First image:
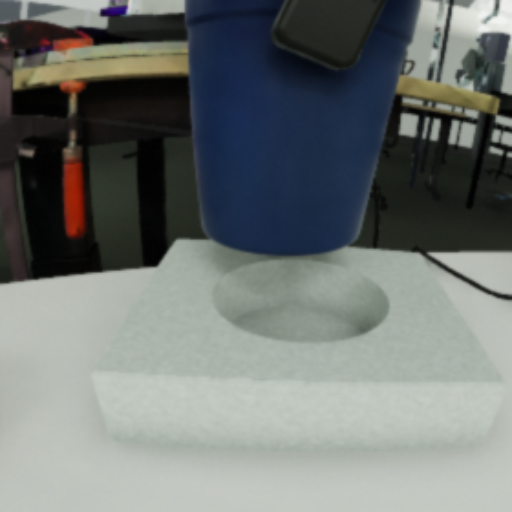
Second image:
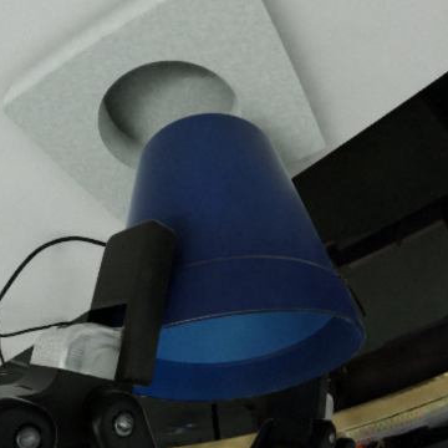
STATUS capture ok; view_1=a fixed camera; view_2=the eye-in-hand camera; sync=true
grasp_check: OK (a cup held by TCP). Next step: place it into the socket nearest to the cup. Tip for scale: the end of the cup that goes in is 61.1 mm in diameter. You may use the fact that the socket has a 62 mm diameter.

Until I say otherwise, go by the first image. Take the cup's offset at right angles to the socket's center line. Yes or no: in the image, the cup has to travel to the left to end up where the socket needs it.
No

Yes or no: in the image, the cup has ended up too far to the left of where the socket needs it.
Yes

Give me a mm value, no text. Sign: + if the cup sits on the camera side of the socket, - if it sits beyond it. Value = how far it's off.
-15.2

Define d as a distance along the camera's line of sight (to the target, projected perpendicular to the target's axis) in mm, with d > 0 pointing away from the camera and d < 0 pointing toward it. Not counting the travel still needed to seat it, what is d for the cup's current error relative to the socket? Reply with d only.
15.2

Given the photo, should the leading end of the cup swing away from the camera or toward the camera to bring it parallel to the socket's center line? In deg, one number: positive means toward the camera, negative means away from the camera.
0
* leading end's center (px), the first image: (280, 229)
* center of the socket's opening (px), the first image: (301, 293)
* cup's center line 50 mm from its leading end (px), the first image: (291, 89)
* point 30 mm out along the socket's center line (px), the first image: (308, 210)
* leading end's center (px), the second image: (207, 167)
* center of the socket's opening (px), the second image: (169, 124)
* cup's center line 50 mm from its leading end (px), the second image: (221, 269)
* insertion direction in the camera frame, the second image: [-0.09, -0.73, 0.68]
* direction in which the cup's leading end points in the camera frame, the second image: [-0.10, -0.73, 0.68]
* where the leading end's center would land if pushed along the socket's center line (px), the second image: (204, 140)
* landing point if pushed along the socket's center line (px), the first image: (278, 274)
